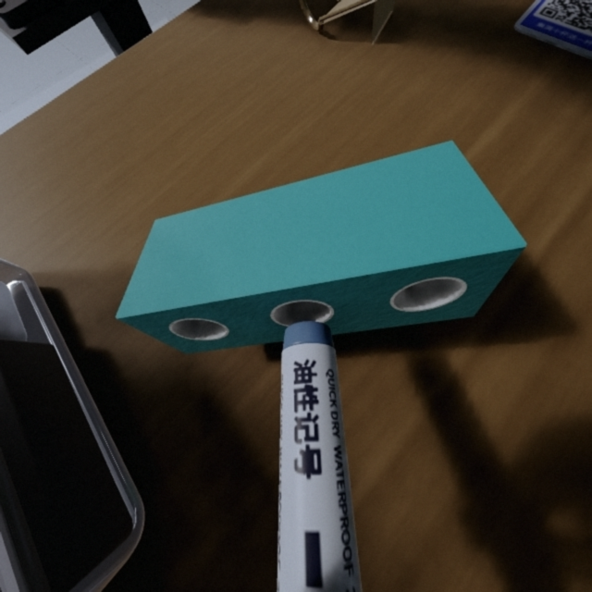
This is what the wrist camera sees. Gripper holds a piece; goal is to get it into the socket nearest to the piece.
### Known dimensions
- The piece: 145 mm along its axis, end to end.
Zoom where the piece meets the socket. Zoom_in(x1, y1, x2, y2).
zoom_in(180, 250, 510, 580)
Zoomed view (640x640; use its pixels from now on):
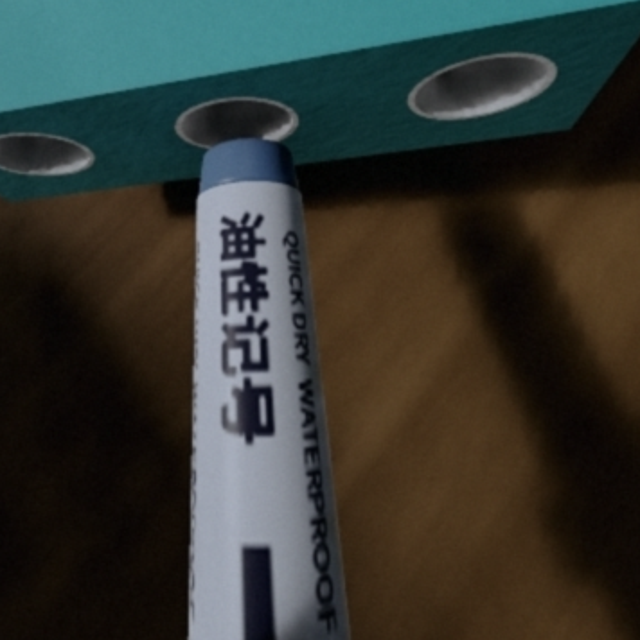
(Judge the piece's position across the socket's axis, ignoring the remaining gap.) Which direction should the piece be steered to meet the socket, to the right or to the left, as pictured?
It should be steered to the left.
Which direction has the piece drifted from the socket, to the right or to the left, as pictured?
It has drifted to the right.
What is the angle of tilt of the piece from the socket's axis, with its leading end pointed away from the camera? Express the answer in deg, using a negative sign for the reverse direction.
0.5
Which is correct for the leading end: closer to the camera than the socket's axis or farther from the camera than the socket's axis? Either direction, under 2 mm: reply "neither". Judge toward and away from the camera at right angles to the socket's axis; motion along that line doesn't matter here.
Farther
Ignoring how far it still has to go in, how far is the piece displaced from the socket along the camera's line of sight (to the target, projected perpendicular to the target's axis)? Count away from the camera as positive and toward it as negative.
+4 mm
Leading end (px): (247, 154)
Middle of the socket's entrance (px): (236, 126)
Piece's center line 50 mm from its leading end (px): (266, 541)
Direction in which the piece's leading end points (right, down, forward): [-0.02, -0.84, 0.54]
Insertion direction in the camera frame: [-0.03, -0.84, 0.53]
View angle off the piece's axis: 65.0°
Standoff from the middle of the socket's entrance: 0.4 cm
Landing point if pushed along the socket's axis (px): (246, 135)
